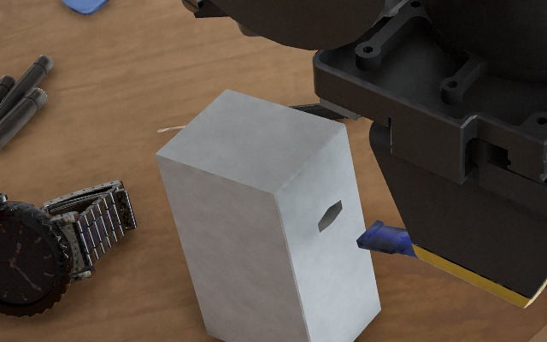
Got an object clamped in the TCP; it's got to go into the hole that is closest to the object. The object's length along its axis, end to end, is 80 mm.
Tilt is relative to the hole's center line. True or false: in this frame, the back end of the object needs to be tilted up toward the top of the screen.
False

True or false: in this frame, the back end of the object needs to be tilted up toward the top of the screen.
False

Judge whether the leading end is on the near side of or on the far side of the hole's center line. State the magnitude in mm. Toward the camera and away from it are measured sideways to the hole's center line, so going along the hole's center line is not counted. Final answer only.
Near side, 4.8 mm

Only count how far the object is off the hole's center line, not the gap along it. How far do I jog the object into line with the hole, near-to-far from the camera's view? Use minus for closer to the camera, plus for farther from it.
+4.8 mm

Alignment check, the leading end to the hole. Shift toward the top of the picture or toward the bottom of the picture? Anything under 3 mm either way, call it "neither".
neither

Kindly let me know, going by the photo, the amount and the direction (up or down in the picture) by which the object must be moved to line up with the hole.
Up, 1.5 mm

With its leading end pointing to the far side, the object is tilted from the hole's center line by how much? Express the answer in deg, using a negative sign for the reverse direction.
7.4
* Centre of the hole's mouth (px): (330, 215)
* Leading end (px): (367, 233)
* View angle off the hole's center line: 58.3°
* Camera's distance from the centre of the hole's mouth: 48.7 cm
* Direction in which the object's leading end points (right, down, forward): [-0.74, -0.14, 0.66]
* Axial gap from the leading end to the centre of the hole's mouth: 17.6 mm
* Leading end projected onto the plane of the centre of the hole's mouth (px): (320, 217)
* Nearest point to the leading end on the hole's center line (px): (376, 231)
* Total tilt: 9.0°
